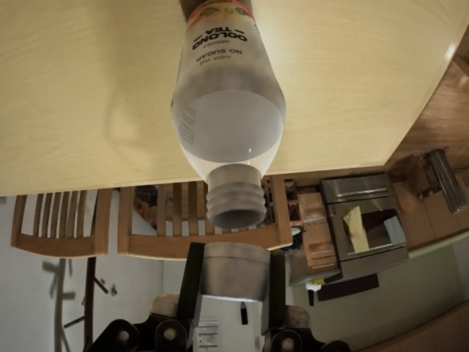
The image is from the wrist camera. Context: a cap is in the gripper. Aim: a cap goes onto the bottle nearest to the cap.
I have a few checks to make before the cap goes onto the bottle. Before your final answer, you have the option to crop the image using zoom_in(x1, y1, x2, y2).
zoom_in(140, 192, 300, 352)
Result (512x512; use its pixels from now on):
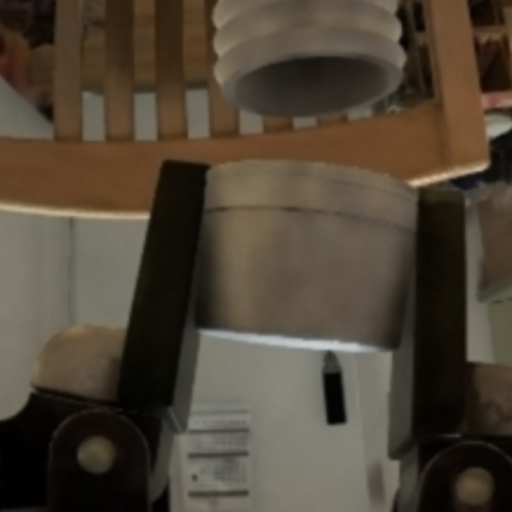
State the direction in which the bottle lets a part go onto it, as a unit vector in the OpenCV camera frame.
[-0.07, -0.85, 0.52]
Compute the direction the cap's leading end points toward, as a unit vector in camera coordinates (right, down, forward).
[0.10, -0.85, 0.52]
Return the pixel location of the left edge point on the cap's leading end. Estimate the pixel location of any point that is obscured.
(204,180)
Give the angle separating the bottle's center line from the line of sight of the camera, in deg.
69.1°
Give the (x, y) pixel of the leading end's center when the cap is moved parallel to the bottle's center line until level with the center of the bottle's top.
(306,121)
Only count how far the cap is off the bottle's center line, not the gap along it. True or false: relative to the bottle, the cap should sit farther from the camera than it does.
False
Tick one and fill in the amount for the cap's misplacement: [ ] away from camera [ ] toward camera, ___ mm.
Away from camera, 14.2 mm
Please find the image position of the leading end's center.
(311,190)
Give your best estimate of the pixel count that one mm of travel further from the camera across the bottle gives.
2.6
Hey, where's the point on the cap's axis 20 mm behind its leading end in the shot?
(298,321)
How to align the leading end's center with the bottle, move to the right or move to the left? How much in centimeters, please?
right, 0.12 cm
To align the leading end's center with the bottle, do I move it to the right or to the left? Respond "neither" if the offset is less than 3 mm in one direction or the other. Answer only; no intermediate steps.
neither
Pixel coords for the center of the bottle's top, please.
(311,88)
